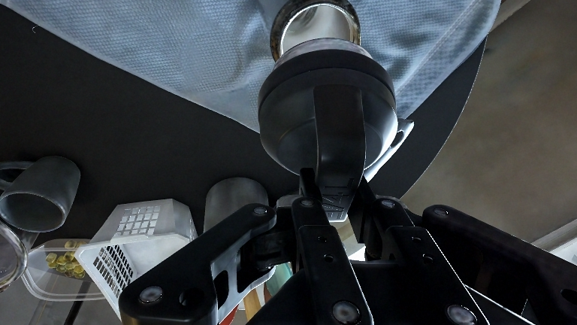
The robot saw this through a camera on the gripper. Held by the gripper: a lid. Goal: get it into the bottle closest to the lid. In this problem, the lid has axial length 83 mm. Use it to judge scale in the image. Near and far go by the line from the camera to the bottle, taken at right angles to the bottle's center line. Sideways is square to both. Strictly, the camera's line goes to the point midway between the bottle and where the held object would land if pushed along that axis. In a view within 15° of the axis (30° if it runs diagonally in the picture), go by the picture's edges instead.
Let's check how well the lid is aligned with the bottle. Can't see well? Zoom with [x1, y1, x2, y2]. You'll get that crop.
[120, 0, 390, 270]
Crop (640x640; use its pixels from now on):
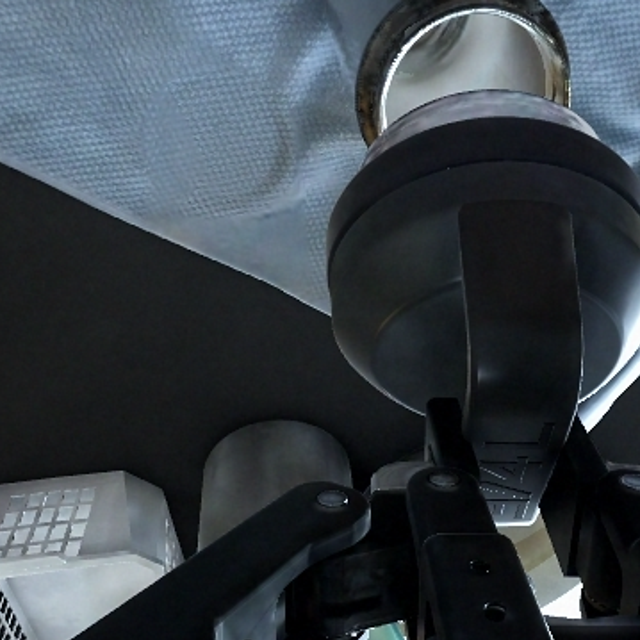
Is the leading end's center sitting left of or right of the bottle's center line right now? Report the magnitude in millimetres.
left, 13 mm
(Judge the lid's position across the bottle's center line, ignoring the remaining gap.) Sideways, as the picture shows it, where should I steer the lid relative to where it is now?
Further right
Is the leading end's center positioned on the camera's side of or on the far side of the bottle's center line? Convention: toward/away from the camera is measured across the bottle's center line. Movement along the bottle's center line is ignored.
camera's side
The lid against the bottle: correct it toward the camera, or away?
away
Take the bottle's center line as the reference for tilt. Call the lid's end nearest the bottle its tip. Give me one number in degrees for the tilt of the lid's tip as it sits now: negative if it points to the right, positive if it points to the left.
-16°
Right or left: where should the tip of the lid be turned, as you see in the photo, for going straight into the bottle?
left
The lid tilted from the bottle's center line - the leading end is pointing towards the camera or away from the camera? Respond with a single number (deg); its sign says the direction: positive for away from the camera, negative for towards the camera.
-9
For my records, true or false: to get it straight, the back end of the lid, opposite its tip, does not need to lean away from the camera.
True
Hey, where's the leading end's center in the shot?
(480, 203)
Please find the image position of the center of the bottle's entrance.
(475, 113)
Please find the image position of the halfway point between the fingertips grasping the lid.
(493, 437)
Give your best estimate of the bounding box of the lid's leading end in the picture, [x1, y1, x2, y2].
[353, 89, 611, 289]
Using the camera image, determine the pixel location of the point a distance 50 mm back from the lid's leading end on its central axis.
(494, 352)
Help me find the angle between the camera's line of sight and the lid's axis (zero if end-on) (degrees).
42°
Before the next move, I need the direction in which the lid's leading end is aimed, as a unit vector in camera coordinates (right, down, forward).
[0.00, -0.82, 0.58]
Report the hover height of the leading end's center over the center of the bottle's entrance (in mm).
96 mm
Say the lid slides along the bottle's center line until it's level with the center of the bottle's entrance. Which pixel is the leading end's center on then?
(418, 88)
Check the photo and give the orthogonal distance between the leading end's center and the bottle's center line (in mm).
24 mm
